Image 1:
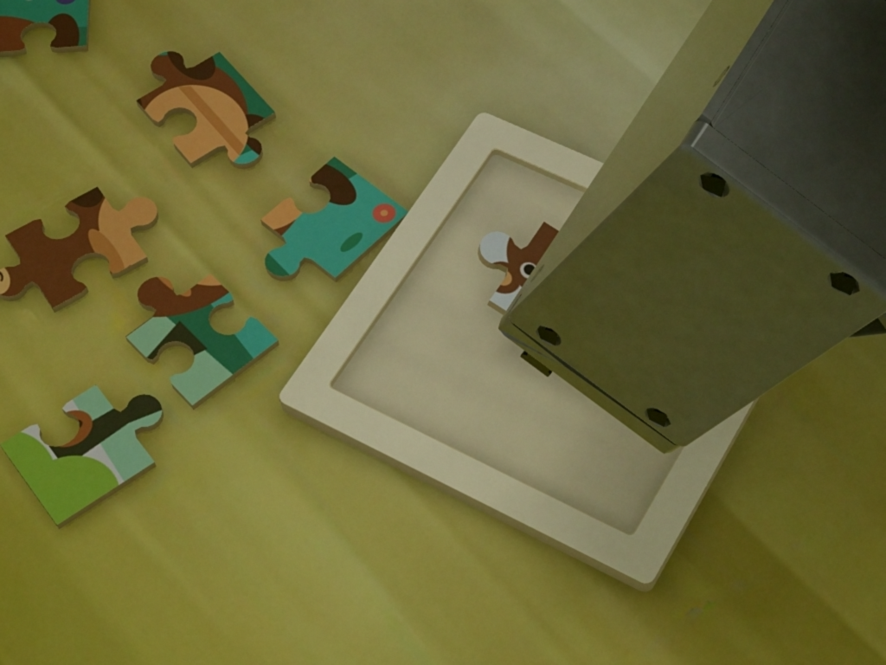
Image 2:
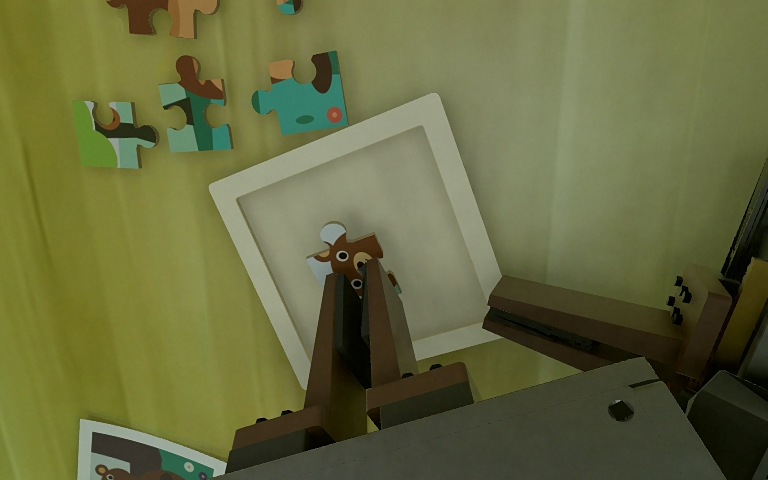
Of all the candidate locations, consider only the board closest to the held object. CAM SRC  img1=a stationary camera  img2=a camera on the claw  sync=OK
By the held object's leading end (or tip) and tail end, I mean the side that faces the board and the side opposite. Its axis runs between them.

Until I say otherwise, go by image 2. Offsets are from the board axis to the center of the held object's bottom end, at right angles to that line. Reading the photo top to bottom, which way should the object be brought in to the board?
Toward the top

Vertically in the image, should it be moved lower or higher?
Higher

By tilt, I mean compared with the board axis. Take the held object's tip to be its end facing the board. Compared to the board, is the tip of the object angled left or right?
Left.

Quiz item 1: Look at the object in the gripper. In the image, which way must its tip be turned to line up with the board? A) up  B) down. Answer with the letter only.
B

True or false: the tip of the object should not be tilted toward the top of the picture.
True
